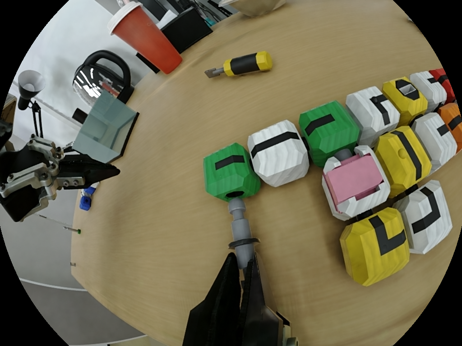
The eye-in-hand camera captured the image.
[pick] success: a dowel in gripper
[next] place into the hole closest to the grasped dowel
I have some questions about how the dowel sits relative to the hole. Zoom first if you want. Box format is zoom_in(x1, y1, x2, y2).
zoom_in(190, 150, 290, 250)
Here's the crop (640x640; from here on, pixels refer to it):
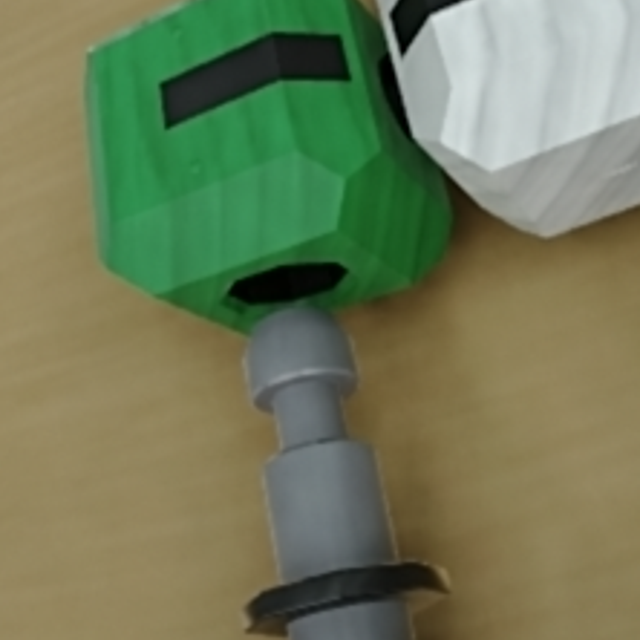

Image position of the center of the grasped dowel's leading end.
[292, 323]

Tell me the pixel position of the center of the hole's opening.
[287, 288]

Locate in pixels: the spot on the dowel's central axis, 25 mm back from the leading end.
[343, 590]

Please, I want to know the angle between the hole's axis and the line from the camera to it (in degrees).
70.9 degrees

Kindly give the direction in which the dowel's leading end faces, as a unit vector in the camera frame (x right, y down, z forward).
[-0.15, -0.81, 0.57]

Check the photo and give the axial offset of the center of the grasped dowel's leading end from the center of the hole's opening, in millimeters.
3.4 mm

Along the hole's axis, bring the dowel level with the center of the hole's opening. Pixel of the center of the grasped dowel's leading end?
[286, 289]

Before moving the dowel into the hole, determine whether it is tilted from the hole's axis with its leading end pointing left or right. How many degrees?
0.0 degrees

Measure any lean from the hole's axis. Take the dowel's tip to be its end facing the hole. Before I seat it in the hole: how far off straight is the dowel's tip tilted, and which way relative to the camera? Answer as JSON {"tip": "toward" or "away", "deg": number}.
{"tip": "away", "deg": 7.9}

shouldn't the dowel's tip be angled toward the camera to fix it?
yes

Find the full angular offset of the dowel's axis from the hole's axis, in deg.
7.9 degrees
